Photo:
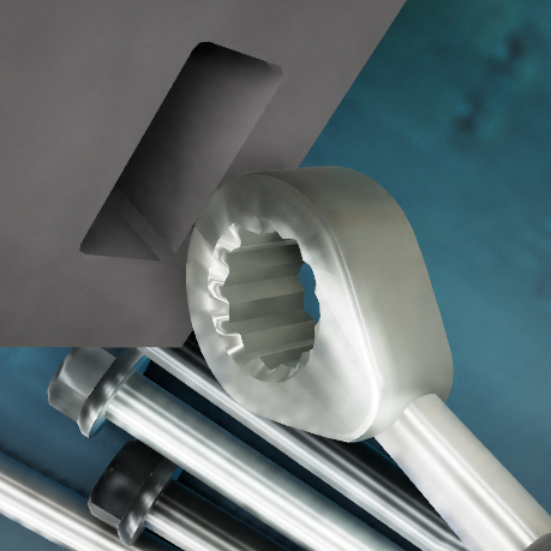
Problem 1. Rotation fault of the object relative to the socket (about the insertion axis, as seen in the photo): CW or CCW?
CCW
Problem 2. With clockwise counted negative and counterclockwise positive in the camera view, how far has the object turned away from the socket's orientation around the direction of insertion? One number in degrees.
+14°
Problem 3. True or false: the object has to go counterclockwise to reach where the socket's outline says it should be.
False.
